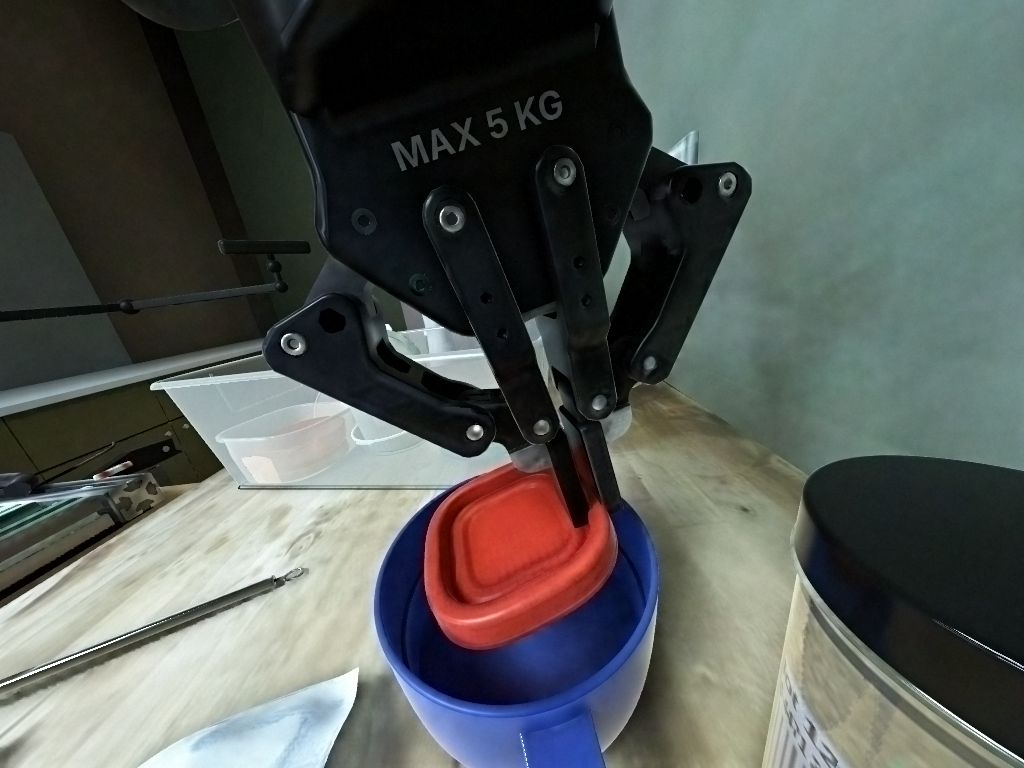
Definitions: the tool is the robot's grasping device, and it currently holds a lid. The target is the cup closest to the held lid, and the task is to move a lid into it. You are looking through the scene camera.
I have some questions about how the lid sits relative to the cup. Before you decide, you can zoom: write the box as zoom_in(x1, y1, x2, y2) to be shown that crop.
zoom_in(260, 248, 780, 768)
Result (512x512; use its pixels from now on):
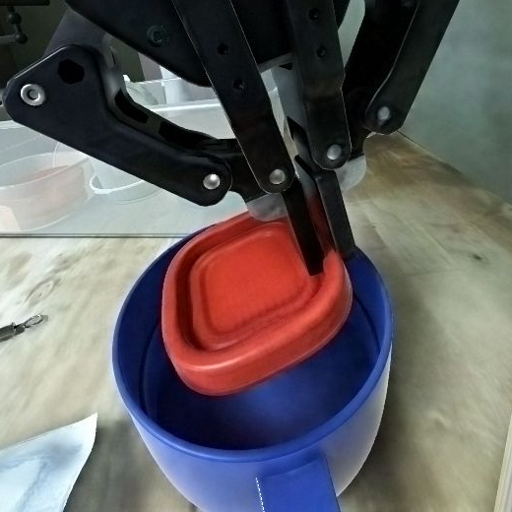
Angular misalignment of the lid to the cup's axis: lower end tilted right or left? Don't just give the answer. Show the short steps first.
Lower end at (255, 279)
10 mm back along its center line: (247, 260)
If it were straight, that would be at (252, 258)
The difference has a component of 5.3 px left
At about 2.62 px/mm, that's 5.3 / 2.62 = 2.0 mm
Its top leans asin(2.0 / 10) = 12° that way, so its lower end points right
Final answer: right
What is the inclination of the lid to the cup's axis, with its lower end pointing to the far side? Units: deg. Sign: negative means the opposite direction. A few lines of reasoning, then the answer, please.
Lower end at (255, 279)
10 mm back along its center line: (247, 260)
If it were straight, that would be at (252, 258)
The difference has a component of 0.7 px to the near side
At about 1.8 px/mm, that's 0.7 / 1.8 = 0.4 mm
Its top leans asin(0.4 / 10) = 2° that way, so its lower end points to the far side
Final answer: +2
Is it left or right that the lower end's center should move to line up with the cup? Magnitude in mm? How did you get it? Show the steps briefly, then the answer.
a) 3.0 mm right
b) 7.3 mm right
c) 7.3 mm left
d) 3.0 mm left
Lower end at (255, 279), cup at (249, 287)
Gap along the axis ≈ 7.6 mm
Pushed straight in, it lands at (257, 294)
Its miss has a component of 7.5 px right
Scale that way ≈ 2.46 px/mm
Offset = 7.5 / 2.46 = 3.0 mm
Final answer: d
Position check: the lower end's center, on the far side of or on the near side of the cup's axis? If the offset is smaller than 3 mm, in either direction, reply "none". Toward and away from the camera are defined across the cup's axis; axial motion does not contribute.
near side
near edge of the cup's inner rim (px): (273, 445)
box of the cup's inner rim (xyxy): [118, 216, 384, 448]
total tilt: 12°
